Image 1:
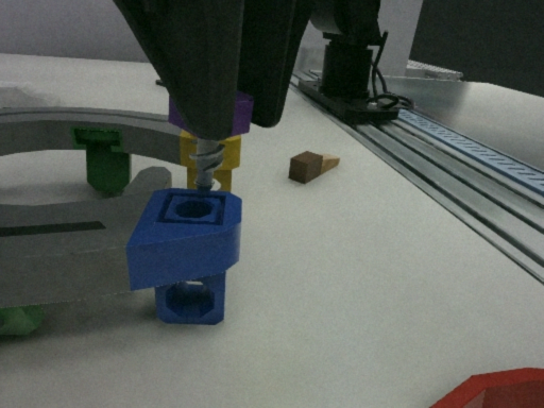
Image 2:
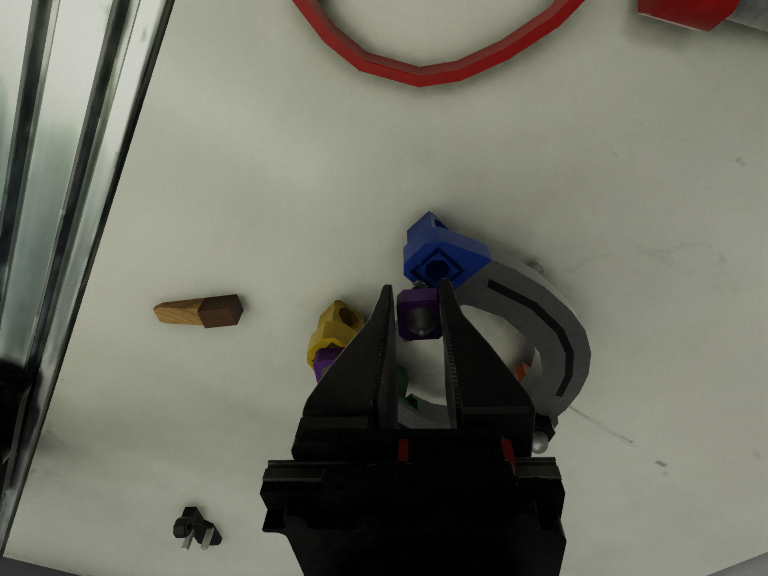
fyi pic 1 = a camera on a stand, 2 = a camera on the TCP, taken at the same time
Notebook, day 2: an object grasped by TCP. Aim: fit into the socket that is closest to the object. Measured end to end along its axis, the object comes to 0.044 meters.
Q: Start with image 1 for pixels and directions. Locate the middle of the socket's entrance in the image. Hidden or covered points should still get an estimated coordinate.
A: (193, 207)
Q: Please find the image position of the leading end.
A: (203, 188)
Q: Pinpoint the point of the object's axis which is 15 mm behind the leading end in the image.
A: (207, 149)
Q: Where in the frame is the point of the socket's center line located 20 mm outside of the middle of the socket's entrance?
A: (192, 149)
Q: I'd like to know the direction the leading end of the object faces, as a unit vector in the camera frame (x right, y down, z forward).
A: [-0.18, 0.85, 0.50]
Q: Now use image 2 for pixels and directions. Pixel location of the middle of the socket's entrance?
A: (437, 271)
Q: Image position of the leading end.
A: (419, 283)
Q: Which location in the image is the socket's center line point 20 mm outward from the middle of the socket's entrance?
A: (441, 294)
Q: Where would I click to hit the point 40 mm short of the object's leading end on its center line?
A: (421, 328)
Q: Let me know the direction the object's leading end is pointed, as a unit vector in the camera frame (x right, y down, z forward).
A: [0.04, -0.49, 0.87]
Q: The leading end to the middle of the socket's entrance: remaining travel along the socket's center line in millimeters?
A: 1.7 mm
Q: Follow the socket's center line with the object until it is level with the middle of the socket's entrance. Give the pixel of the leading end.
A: (418, 282)
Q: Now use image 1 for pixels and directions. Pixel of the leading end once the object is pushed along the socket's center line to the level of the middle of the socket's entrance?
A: (203, 192)
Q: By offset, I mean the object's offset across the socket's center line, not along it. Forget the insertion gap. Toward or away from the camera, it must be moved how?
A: Toward the camera
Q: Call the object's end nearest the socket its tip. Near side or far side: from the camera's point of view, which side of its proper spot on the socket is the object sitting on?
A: Far side
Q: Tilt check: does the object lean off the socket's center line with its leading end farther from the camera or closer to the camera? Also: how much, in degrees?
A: farther, 3.1 degrees
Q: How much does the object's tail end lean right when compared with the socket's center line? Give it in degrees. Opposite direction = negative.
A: 4.2
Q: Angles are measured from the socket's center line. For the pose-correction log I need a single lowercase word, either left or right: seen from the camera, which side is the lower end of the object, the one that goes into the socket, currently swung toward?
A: left
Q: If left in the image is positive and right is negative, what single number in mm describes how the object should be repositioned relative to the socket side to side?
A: +3.5 mm
